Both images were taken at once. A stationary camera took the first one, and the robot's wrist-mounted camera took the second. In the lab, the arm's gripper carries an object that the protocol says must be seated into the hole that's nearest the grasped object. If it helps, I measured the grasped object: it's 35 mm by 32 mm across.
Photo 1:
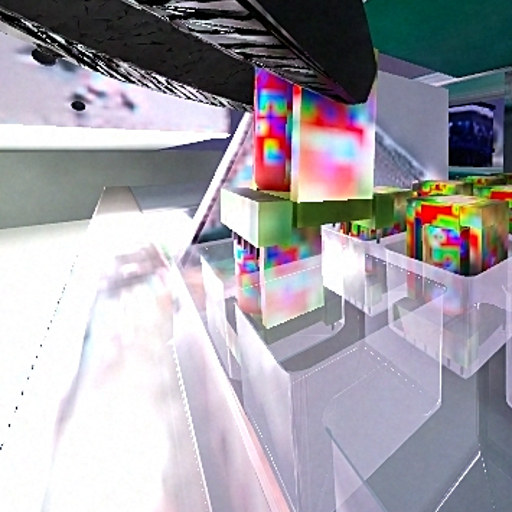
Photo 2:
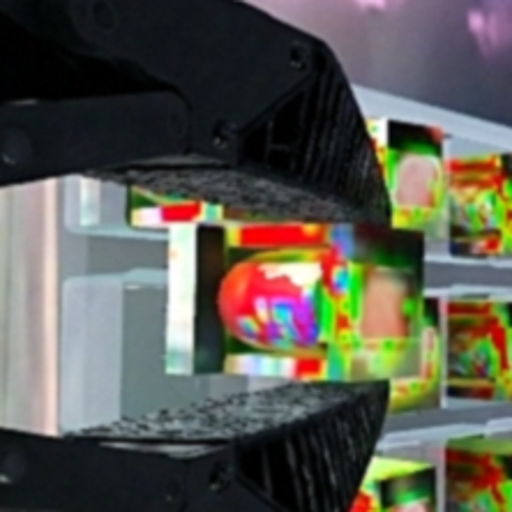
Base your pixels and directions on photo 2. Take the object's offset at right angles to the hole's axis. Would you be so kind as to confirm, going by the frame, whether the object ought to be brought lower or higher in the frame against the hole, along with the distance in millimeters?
Lower, 13.4 mm

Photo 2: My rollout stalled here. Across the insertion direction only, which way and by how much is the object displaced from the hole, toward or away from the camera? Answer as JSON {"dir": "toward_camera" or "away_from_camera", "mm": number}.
{"dir": "toward_camera", "mm": 2.3}

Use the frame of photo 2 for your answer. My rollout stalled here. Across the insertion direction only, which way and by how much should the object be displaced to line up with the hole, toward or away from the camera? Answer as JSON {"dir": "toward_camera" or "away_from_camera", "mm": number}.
{"dir": "away_from_camera", "mm": 2.3}

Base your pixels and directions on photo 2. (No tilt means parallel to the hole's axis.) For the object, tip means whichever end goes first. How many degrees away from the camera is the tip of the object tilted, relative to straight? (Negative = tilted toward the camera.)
-3.9°

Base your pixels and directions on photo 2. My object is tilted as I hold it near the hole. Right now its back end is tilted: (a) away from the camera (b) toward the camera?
a

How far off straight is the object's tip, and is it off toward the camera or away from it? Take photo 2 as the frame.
3.9°, toward the camera
